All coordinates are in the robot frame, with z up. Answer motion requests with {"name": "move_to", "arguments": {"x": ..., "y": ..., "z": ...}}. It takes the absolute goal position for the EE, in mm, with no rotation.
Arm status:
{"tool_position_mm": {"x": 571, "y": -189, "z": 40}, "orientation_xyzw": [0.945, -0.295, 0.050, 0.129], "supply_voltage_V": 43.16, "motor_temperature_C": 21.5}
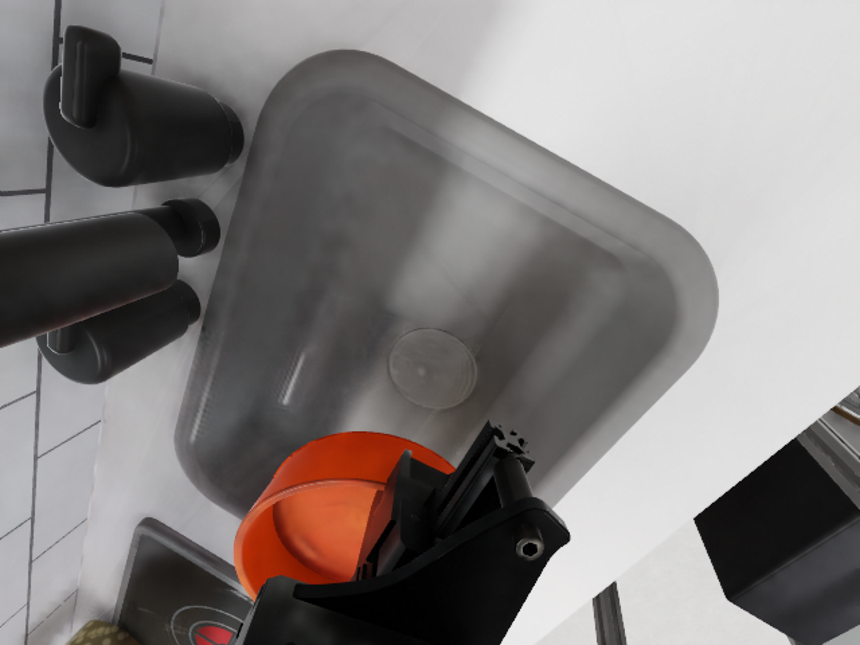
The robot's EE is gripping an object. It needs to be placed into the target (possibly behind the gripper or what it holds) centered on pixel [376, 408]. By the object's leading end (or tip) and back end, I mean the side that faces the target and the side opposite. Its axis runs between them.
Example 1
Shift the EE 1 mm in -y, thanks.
{"name": "move_to", "arguments": {"x": 571, "y": -190, "z": 40}}
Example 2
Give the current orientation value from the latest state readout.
[0.945, -0.295, 0.050, 0.129]
